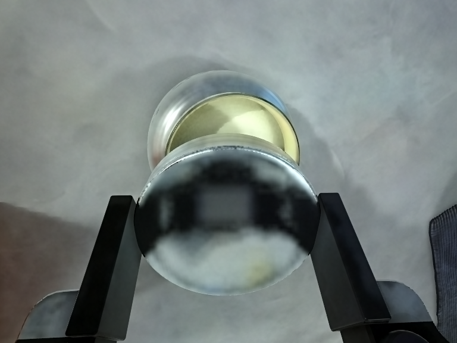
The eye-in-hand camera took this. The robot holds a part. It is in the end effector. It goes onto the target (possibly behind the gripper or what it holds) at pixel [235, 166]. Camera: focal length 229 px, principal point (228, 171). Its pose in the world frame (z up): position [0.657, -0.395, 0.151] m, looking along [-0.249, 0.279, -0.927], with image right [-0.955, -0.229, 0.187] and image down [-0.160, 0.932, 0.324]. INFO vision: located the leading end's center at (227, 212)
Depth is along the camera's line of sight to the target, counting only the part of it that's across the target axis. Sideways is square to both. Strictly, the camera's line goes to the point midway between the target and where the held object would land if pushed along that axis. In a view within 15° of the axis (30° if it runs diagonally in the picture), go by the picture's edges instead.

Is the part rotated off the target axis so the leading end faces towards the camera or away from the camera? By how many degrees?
Towards, 2°

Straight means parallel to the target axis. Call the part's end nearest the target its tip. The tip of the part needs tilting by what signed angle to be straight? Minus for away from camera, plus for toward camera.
-2°

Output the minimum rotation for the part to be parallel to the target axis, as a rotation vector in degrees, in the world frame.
[8, -7, 0]

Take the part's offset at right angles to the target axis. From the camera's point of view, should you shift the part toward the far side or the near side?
The near side

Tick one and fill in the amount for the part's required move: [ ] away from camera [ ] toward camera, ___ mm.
Toward camera, 10.7 mm

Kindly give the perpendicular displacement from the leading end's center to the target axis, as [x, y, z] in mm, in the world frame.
[-2.3, -15.4, 0.0]

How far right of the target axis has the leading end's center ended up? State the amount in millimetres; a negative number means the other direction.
-11.4

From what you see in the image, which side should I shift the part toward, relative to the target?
The right

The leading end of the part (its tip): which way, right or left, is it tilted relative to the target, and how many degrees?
Right, 10°

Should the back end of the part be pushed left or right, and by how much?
Right, 10°

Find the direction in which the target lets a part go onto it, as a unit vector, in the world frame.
[0.00, 0.00, -1.00]

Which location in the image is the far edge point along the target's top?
(260, 219)

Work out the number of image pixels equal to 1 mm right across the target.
2.4

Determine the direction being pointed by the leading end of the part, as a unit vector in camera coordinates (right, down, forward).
[-0.04, -0.43, 0.90]

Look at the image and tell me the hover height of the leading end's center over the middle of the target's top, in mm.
12.6 mm

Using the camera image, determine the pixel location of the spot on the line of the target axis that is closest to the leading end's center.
(242, 176)

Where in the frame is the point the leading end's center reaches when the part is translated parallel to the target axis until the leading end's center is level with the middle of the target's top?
(222, 198)

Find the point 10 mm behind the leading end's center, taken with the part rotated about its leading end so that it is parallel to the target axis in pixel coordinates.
(232, 226)

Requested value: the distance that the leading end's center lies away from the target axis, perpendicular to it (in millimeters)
15.6 mm
